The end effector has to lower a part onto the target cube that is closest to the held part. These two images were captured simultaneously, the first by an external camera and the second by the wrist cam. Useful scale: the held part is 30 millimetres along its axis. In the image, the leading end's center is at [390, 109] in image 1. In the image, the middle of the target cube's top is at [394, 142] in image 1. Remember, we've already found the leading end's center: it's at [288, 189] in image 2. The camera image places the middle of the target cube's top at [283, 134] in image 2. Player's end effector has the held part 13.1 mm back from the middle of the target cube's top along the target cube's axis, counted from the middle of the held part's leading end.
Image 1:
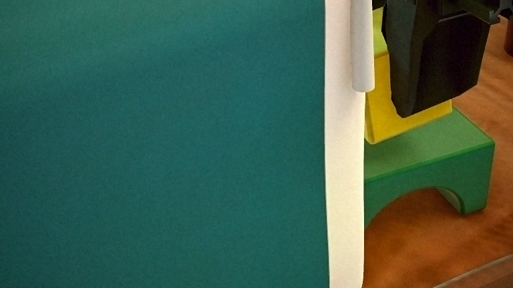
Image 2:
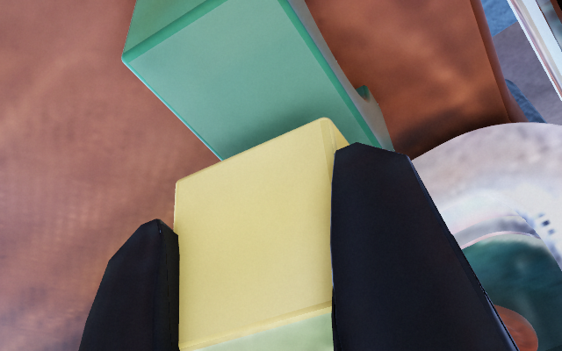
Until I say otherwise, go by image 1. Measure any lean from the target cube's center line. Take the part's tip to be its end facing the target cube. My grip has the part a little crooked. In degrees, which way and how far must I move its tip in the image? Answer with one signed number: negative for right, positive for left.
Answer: 8.2°

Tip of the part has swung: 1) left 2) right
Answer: 2

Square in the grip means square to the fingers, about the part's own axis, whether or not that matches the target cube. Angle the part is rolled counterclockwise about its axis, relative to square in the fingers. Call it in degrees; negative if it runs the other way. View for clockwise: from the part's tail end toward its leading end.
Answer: -0.2

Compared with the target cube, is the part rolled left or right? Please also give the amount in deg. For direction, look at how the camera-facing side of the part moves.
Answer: Left, 0.7°

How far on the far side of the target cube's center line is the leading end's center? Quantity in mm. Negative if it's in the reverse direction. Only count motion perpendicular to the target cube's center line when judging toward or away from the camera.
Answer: 0

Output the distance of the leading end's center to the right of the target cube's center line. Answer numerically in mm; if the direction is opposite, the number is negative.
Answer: -2
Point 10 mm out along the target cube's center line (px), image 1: [395, 117]
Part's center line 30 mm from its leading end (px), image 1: [379, 27]
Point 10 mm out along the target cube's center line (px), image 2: [287, 170]
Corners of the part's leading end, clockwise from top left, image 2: [172, 179], [327, 111], [392, 197], [261, 243]
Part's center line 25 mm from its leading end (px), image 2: [302, 322]
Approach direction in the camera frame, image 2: [-0.07, -0.71, 0.70]
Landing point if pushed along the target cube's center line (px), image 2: [283, 141]
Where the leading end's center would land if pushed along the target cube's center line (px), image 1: [388, 141]
